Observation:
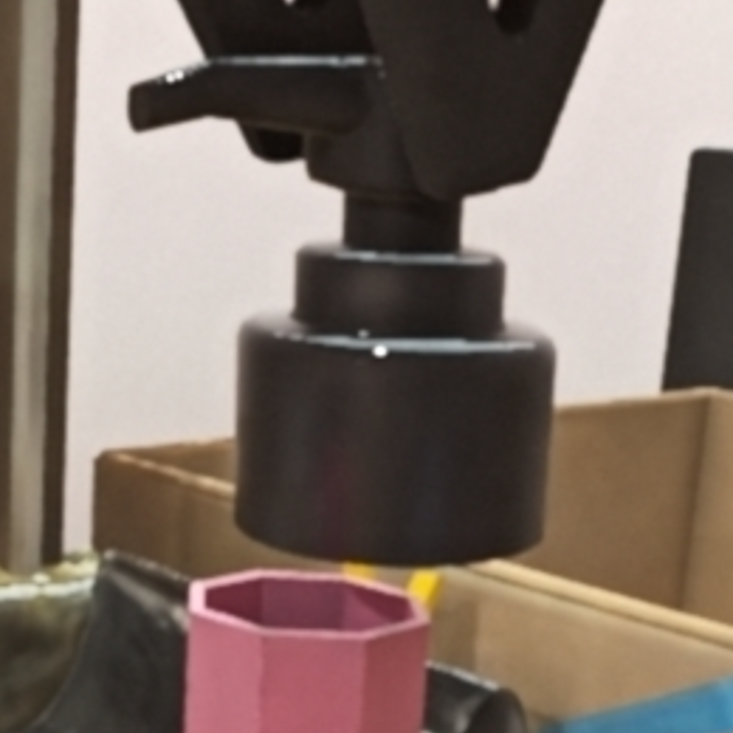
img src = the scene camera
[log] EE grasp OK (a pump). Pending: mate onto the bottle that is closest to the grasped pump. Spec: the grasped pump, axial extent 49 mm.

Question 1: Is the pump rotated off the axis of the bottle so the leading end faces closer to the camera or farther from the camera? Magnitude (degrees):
farther, 3°

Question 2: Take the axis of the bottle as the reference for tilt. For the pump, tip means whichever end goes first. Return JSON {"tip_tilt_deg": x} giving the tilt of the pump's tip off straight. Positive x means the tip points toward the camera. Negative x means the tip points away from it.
{"tip_tilt_deg": -3}

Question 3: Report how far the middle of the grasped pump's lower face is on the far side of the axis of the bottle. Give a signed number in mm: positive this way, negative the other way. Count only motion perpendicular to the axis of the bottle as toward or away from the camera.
-5.6

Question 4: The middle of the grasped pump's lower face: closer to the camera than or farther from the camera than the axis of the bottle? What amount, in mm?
closer, 5.6 mm

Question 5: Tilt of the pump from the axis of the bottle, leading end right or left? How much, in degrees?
right, 2°

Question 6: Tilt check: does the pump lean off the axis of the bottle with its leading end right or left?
right
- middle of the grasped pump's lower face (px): (390, 522)
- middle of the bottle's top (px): (309, 602)
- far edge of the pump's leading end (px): (389, 482)
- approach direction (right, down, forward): [-0.09, 0.95, 0.31]
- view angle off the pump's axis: 74°
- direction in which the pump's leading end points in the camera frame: [-0.06, 0.93, 0.37]
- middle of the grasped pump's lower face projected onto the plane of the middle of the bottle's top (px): (382, 620)
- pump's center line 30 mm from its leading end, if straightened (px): (411, 250)
